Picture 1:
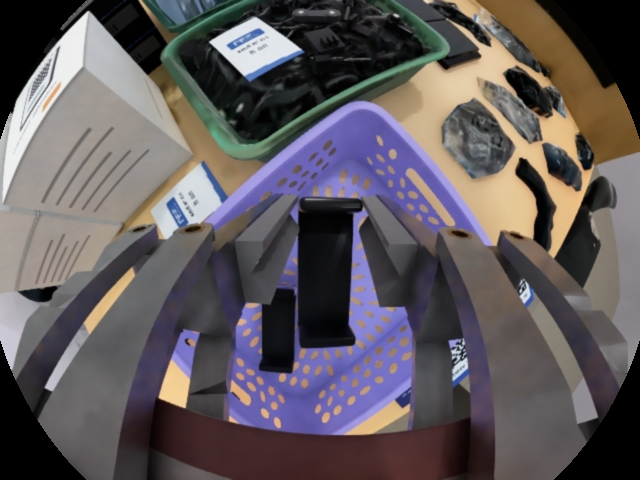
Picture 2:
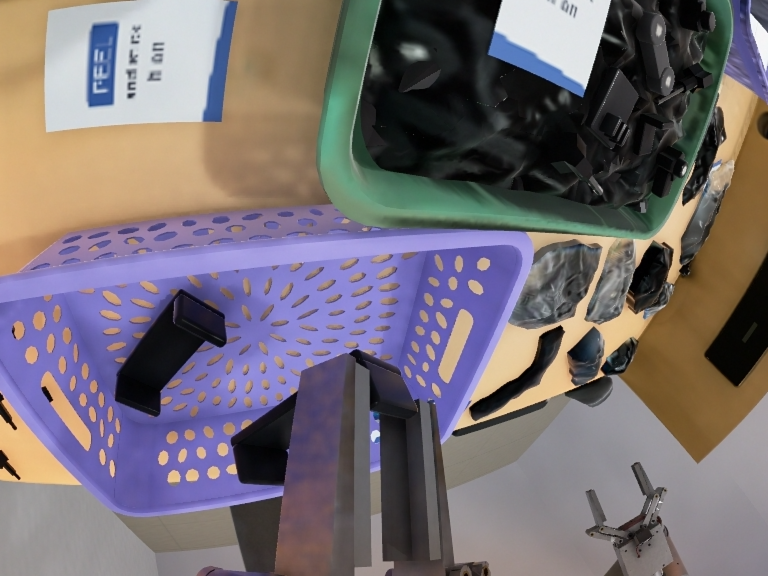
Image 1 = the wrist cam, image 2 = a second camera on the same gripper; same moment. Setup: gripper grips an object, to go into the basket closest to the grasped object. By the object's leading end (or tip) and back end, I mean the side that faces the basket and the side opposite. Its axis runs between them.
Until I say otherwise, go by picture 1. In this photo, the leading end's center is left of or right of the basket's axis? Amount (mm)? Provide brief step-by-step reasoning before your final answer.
Leading end at x=324, y=269, basket at x=329, y=306
Gap along the axis ≈ 7.7 mm
Pushed straight in, it lands at x=323, y=267
Its miss has a component of 5.9 px left
Scale that way ≈ 1.68 px/mm
Offset = 5.9 / 1.68 = 3.5 mm
So: Left, 3.5 mm

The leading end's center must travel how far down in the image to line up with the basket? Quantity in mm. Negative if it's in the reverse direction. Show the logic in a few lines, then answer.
Leading end at x=324, y=269, basket at x=329, y=306
Gap along the axis ≈ 7.7 mm
Pushed straight in, it lands at x=323, y=267
Its miss has a component of 38.3 px up in the image
Scale that way ≈ 1.64 px/mm
Offset = 38.3 / 1.64 = 23.4 mm
So: 23.4

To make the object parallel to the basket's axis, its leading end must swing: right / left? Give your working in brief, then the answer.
Leading end at x=324, y=269
20 mm back along its center line: x=330, y=278
If it were straight, that would be at x=326, y=273
The difference has a component of 3.6 px right
At about 2.11 px/mm, that's 3.6 / 2.11 = 1.7 mm
Its back end leans asin(1.7 / 20) = 5° that way, so its leading end points left
So: Right

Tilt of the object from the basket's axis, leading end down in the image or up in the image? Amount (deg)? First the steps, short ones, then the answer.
Leading end at x=324, y=269
20 mm back along its center line: x=330, y=278
If it were straight, that would be at x=326, y=273
The difference has a component of 4.8 px down in the image
At about 2.09 px/mm, that's 4.8 / 2.09 = 2.3 mm
Its back end leans asin(2.3 / 20) = 7° that way, so its leading end points up in the image
So: Up, 7 degrees

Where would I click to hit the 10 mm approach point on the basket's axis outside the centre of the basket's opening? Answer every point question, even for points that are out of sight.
x=330, y=310

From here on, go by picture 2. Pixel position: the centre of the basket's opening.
x=277, y=422

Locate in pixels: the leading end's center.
x=309, y=406

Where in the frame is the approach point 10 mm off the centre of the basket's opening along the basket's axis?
x=282, y=440

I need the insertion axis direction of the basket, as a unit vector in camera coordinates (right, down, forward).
[-0.39, -0.58, 0.71]

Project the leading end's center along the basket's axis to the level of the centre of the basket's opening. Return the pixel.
x=304, y=392

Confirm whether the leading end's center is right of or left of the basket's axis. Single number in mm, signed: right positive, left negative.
15.4
